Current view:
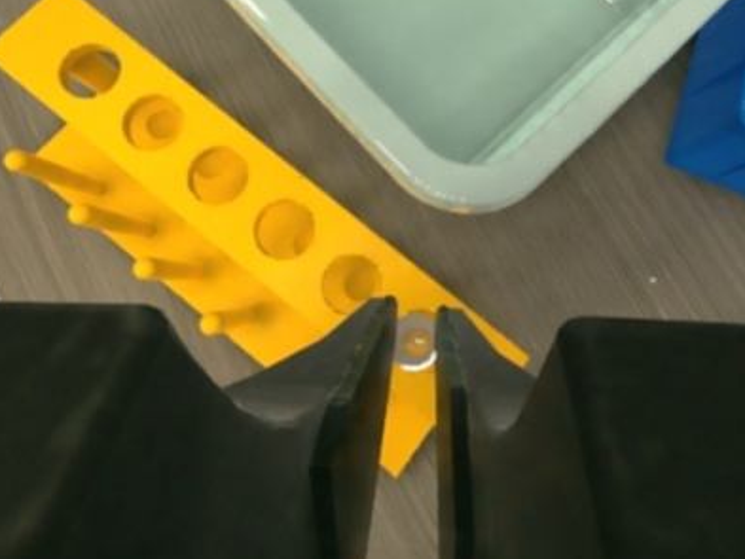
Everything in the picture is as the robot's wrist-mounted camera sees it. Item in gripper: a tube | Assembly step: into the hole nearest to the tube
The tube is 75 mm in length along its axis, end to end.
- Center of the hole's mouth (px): (422, 340)
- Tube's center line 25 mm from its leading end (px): (416, 342)
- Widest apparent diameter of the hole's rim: 64 px
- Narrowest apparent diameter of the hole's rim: 60 px
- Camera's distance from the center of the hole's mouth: 22.5 cm
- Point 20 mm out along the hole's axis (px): (426, 345)
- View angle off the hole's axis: 6.1°
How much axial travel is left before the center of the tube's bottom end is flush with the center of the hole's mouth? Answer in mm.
Hard to tell when looking along the axis: roughly 0 to 20 mm. A side view would settle it.
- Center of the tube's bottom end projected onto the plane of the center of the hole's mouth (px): (416, 340)
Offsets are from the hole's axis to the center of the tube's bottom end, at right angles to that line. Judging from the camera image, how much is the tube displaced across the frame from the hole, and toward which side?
2.1 mm toward the left
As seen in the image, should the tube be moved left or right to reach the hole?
Right
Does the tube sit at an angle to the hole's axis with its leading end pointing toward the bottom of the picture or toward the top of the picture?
Down
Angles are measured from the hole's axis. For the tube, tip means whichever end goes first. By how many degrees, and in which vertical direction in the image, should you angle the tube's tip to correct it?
5.0° up
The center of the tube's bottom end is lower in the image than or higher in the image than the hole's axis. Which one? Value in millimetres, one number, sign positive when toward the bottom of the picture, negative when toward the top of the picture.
-0.1
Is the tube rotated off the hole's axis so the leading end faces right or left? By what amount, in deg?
4.3° right
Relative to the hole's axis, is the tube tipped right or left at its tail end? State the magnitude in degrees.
4.3° left
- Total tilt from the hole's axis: 6.6°
